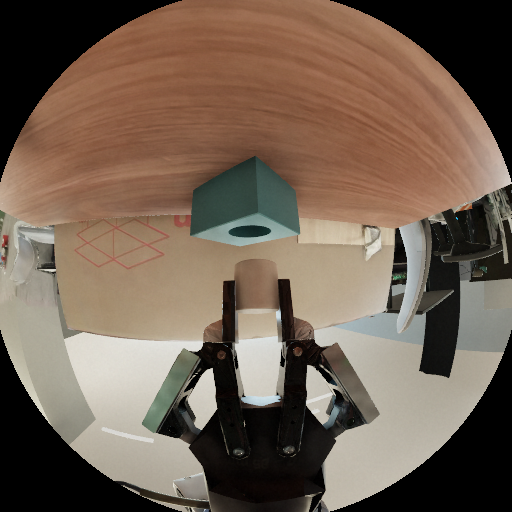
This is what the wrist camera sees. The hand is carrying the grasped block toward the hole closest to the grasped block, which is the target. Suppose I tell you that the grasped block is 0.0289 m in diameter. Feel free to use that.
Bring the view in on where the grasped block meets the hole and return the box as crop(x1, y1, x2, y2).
crop(170, 210, 320, 360)
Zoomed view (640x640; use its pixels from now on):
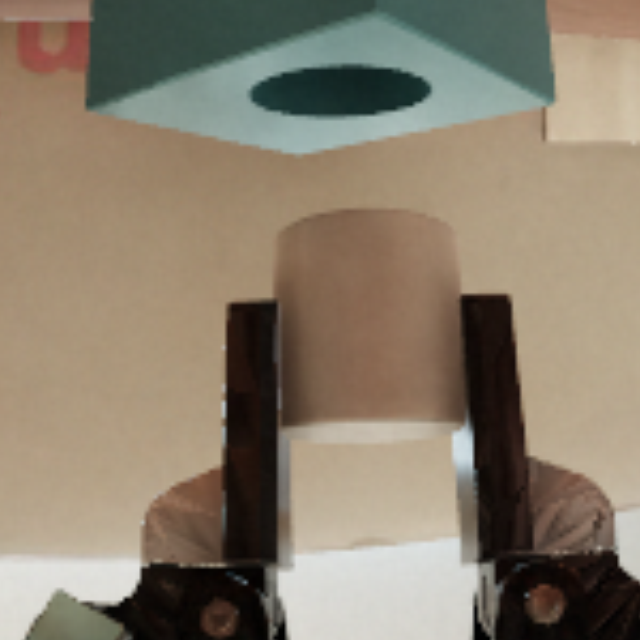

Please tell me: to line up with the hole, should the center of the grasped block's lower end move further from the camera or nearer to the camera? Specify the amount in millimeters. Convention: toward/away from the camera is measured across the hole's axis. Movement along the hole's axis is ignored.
Unclear from this view: probably between 3 mm nearer and 9 mm further. I'd look again from closer, or from another side.

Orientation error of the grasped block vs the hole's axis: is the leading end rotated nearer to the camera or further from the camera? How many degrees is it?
further, 15°

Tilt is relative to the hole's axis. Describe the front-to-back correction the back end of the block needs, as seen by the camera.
Leaning away from the camera

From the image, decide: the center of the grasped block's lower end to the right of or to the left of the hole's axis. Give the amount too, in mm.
right, 3 mm

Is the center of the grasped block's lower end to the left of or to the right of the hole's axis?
right

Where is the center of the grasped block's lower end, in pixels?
x=365, y=242

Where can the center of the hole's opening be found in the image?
x=340, y=94

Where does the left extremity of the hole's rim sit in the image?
x=248, y=98

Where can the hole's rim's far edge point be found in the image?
x=342, y=117

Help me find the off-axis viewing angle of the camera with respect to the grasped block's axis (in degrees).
70°

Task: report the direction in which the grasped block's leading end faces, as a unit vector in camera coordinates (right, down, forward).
[-0.03, -0.92, 0.40]

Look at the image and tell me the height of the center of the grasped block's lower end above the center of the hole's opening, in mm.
25 mm

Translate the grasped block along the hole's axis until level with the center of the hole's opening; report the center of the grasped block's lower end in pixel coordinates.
x=359, y=86
